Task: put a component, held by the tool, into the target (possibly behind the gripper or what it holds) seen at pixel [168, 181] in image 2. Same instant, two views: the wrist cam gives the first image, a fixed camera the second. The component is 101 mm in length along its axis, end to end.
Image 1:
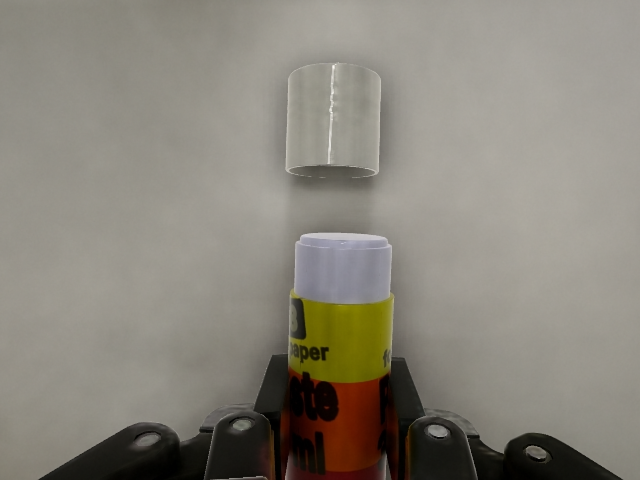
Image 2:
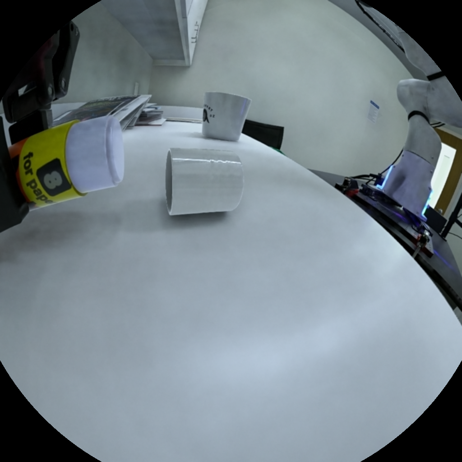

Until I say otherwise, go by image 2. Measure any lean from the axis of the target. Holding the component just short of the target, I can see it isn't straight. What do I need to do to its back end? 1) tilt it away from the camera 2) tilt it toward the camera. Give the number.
2
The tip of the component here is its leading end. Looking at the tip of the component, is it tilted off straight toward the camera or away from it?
Toward
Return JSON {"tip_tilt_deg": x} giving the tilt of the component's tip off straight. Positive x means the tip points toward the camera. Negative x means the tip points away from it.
{"tip_tilt_deg": 2}
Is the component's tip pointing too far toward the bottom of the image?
No
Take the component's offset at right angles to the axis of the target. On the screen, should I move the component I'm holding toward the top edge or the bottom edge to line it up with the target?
bottom
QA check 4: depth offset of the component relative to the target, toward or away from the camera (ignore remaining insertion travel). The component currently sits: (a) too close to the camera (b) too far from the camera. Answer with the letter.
a
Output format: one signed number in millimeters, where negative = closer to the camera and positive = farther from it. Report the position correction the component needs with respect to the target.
8.2
